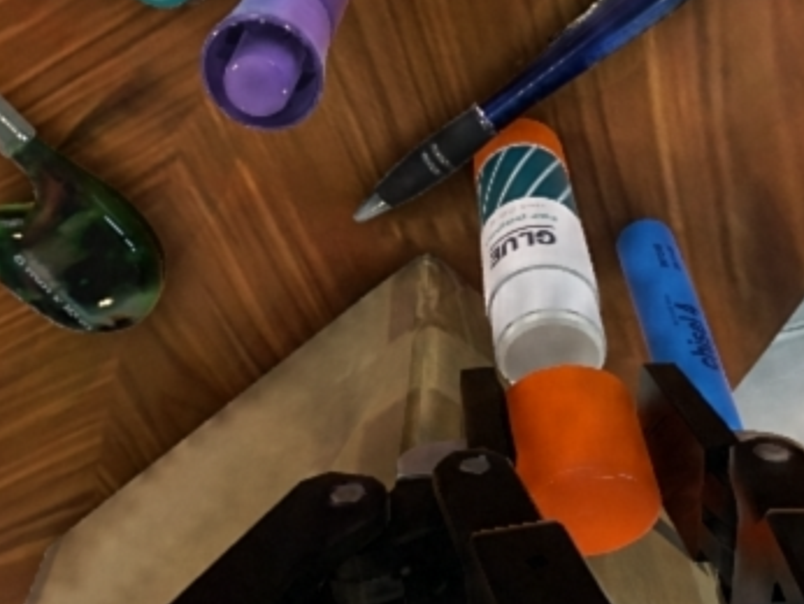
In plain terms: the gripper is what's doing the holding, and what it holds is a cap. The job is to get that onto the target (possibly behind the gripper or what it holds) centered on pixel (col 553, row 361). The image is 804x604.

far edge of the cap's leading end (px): (569, 453)
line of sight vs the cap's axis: 50.2 deg
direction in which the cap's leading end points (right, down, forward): [-0.06, -0.67, 0.74]
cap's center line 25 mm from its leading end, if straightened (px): (578, 509)
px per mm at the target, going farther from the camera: 3.5
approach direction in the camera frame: [-0.02, -0.59, 0.81]
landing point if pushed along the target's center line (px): (554, 355)
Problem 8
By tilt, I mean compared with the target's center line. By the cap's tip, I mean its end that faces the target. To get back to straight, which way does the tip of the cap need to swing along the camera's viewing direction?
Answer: Away from the camera
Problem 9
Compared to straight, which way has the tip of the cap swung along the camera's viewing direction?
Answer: Toward the camera
